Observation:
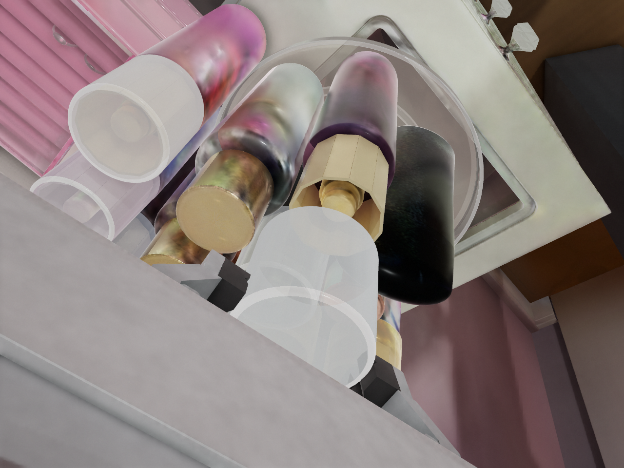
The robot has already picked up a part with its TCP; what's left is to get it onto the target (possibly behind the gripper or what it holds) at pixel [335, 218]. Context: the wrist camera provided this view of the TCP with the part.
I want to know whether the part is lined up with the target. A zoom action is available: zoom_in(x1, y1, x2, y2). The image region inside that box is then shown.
zoom_in(210, 160, 490, 440)
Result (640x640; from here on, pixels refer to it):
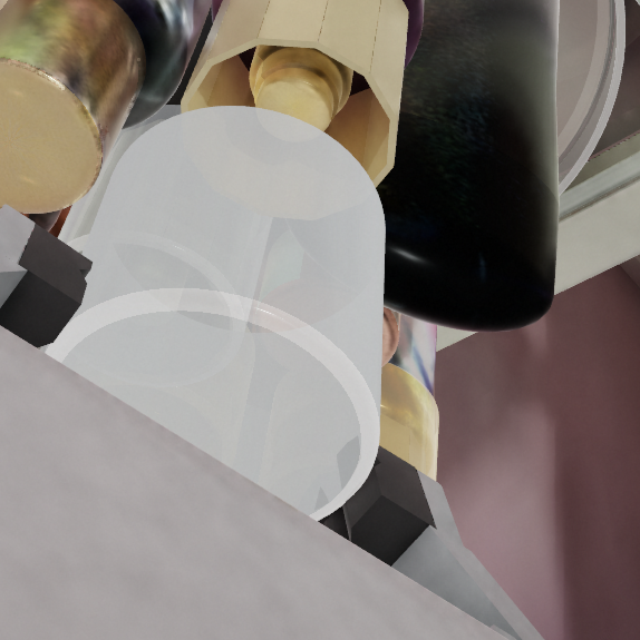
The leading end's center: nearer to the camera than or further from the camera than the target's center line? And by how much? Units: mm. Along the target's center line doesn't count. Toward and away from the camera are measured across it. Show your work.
Leading end at x=243, y=226, target at x=287, y=134
Gap along the axis ≈ 29.1 mm
Pushed straight on, it lands at x=269, y=133
Its miss has a component of 3.3 px further from the camera
Scale that way ≈ 4.18 px/mm
Offset = 3.3 / 4.18 = 0.8 mm
Answer: further, 0.8 mm
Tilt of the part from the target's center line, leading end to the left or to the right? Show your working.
Leading end at x=243, y=226
30 mm back along its center line: x=217, y=347
If it were straight, that would be at x=208, y=351
The difference has a component of 7.0 px to the right
At about 6.65 px/mm, that's 7.0 / 6.65 = 1.1 mm
Its tail end leans asin(1.1 / 30) = 2° that way, so its leading end points to the left
Answer: left
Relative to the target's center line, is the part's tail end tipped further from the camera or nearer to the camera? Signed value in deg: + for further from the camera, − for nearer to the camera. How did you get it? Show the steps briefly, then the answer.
If it were straight, the part would be seen about 41° from end-on
It's seen about 38° from end-on
Its tail end leans 41 - 38 = 3° nearer to the camera, so its leading end points further from the camera
Answer: -3
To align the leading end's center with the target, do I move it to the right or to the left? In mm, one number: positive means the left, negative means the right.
-3.4
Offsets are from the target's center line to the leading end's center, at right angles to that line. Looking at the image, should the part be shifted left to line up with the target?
No
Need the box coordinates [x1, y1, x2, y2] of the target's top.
[181, 39, 396, 219]
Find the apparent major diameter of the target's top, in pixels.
217 px
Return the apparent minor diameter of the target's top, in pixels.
177 px
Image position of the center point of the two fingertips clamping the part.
x=198, y=379
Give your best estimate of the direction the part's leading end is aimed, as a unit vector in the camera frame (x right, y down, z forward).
[0.14, -0.56, 0.82]
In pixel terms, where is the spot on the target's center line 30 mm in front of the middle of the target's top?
x=262, y=231
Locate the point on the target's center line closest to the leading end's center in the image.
x=263, y=228
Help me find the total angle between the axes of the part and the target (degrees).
3 deg
